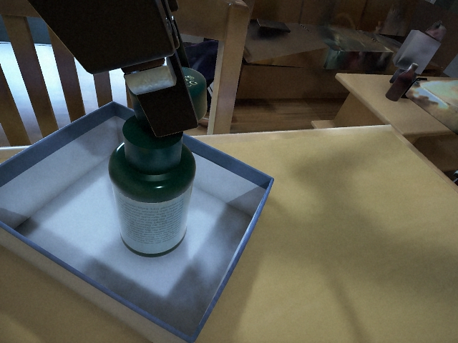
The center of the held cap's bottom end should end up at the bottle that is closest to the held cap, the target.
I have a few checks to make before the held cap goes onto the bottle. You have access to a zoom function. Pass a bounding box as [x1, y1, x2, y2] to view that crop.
[110, 40, 260, 190]
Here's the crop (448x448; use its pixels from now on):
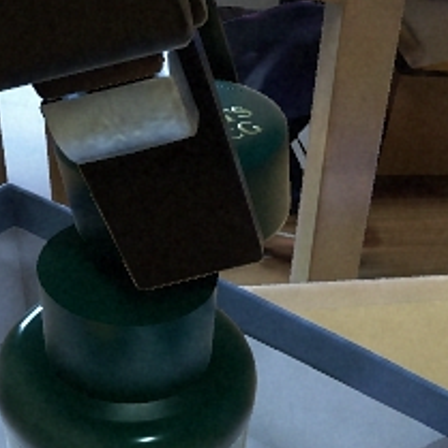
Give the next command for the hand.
Swing the held cap's tail end 10 deg right and 4 deg towards the camera, pivoting on its lower end. Shift the held cap 9.4 mm left and 12.9 mm towards the camera. Then guide it straight on.
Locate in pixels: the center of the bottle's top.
[130, 266]
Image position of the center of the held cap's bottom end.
[184, 210]
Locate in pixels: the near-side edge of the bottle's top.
[126, 326]
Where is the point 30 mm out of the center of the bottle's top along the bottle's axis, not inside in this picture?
[128, 110]
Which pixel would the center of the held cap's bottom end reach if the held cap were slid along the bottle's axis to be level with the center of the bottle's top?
[184, 227]
